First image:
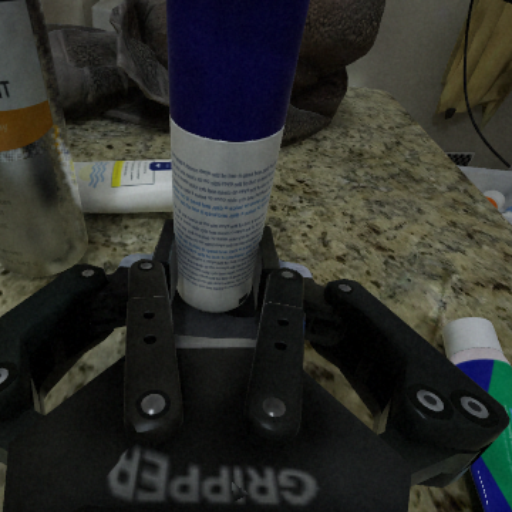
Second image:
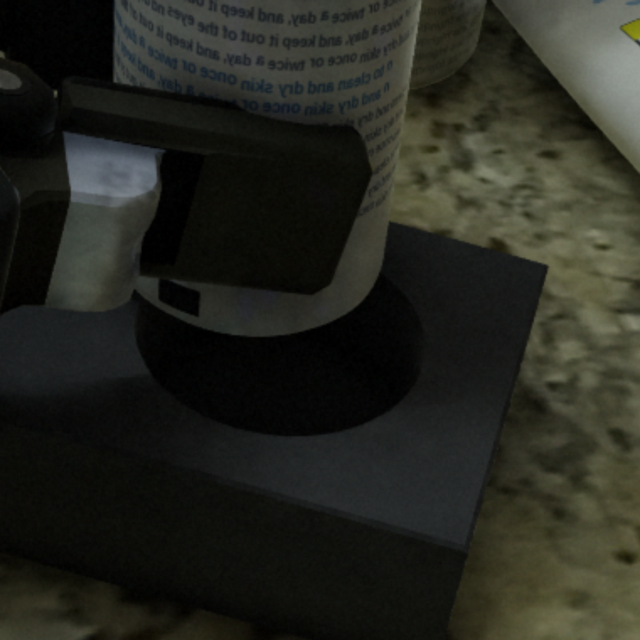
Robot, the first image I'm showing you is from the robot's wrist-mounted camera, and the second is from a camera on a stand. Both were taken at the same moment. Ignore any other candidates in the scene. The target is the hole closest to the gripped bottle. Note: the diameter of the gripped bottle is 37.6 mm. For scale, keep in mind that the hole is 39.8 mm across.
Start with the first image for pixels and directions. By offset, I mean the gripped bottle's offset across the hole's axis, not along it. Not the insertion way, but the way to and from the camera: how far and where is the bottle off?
4.3 mm too close to the camera

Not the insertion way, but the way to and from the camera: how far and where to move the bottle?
4.3 mm farther from the camera

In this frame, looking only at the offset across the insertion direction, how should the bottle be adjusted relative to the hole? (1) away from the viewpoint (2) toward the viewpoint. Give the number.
1

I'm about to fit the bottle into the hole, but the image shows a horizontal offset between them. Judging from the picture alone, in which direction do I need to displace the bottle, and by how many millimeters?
Right, 12.9 mm.

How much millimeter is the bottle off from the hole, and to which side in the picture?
12.9 mm to the left

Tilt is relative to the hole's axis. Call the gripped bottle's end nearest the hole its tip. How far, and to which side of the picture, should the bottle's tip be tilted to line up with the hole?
3° to the left

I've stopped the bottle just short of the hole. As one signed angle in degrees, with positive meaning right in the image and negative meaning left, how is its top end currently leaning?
-3°

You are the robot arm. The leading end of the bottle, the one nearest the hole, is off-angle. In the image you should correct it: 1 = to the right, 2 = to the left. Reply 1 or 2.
2
